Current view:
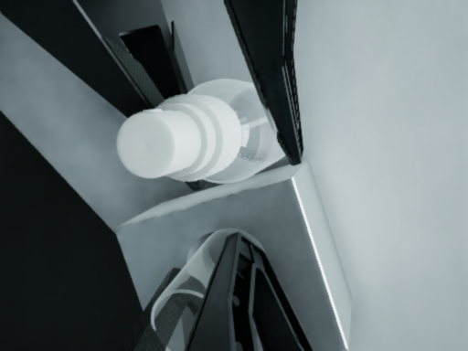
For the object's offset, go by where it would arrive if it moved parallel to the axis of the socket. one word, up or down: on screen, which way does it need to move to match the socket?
down
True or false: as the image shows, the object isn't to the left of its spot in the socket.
True
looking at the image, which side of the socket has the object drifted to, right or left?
right
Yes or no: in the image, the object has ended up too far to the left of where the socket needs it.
No
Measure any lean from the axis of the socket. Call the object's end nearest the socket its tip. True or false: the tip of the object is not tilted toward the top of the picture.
False
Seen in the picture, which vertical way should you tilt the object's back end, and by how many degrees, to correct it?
Up, 7.7°
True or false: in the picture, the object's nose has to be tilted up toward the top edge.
False
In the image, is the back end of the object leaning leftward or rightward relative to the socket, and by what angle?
Leftward, 2.2°
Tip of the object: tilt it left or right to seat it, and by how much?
Left by 2.2°
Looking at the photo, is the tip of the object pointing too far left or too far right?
It's pointing too far right.
